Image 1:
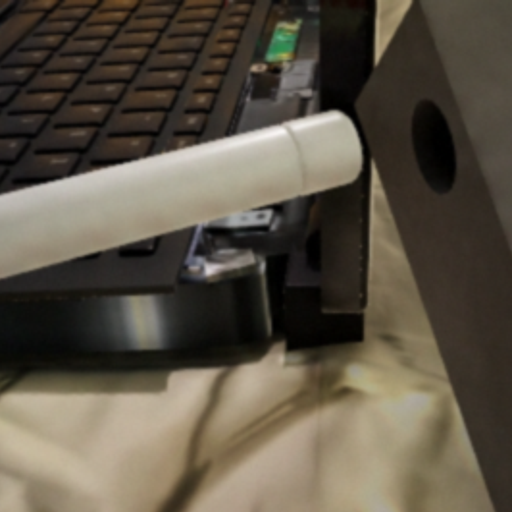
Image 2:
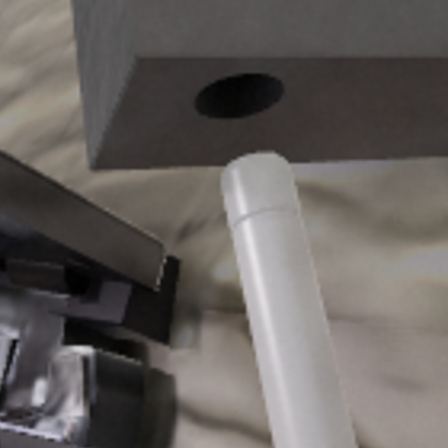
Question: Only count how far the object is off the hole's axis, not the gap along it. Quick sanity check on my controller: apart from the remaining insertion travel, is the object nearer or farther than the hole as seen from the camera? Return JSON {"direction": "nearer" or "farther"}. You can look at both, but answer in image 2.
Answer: {"direction": "nearer"}
